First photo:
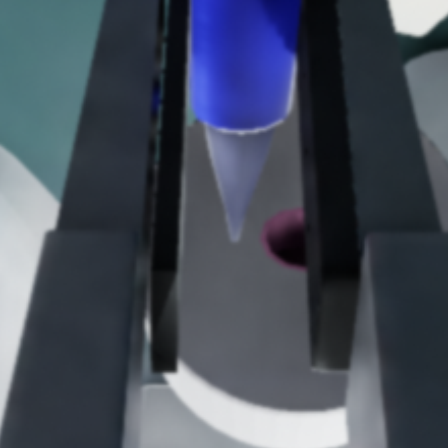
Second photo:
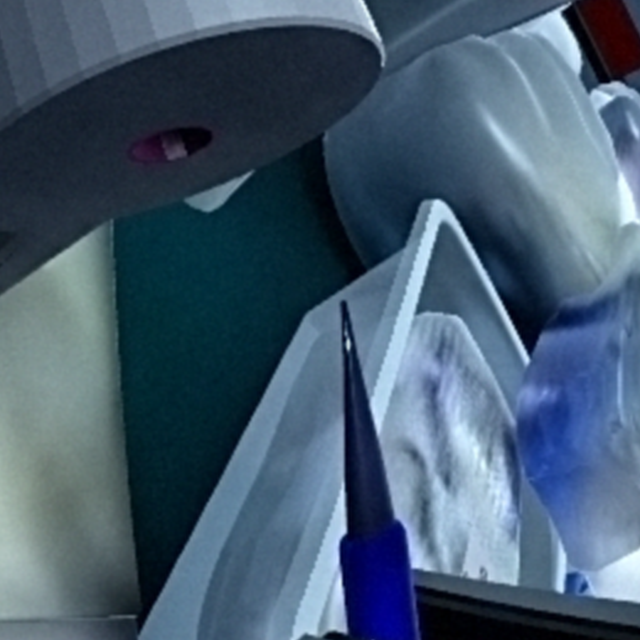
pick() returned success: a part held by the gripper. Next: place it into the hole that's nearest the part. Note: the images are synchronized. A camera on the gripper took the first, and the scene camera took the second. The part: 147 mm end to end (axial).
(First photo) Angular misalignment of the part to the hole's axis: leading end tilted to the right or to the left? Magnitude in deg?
Left, 1°
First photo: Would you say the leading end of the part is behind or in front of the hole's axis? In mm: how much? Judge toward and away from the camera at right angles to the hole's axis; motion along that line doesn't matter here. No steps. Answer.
In front, 7 mm
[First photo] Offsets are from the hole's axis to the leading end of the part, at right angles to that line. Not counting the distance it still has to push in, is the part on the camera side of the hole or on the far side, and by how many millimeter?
On the camera side, 7 mm.
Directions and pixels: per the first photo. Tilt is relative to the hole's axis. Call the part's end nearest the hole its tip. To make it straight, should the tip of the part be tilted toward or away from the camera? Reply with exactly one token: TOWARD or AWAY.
AWAY
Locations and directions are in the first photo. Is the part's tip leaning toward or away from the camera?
It's leaning toward the camera.
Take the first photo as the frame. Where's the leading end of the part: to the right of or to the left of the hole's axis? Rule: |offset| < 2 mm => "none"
Left
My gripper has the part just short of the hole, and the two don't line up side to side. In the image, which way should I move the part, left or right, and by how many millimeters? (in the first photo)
Right, 9 mm
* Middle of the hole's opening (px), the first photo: (304, 239)
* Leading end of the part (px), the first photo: (234, 240)
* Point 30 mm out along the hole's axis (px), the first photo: (313, 159)
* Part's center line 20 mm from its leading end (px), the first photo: (239, 142)
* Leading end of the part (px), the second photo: (343, 300)
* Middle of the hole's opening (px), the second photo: (174, 144)
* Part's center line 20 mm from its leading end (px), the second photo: (366, 484)
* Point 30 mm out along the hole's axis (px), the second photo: (275, 421)
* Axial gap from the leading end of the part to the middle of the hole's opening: 21 mm
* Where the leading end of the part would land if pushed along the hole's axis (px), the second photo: (274, 120)
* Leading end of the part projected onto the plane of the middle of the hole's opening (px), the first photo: (235, 289)
